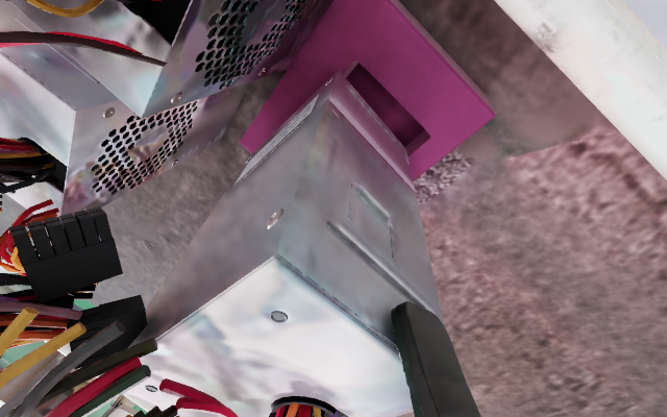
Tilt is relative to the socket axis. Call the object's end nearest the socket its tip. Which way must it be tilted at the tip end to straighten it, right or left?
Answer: right
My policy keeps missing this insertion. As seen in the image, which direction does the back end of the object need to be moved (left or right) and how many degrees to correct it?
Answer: Left, 11.7 degrees
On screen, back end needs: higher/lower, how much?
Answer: Higher, 3.7°
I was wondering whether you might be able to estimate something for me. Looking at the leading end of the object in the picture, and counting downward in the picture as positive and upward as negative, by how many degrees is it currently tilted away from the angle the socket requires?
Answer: -3.7°
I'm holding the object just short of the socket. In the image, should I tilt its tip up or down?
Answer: Down
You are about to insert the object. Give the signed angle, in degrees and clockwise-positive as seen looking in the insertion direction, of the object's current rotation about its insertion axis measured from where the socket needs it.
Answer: +7.5°
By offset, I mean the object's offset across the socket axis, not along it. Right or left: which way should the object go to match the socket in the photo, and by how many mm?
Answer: Right, 13.5 mm
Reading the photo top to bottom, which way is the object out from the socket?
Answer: Toward the bottom
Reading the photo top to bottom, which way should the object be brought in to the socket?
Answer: Toward the top
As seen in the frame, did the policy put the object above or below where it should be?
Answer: Below
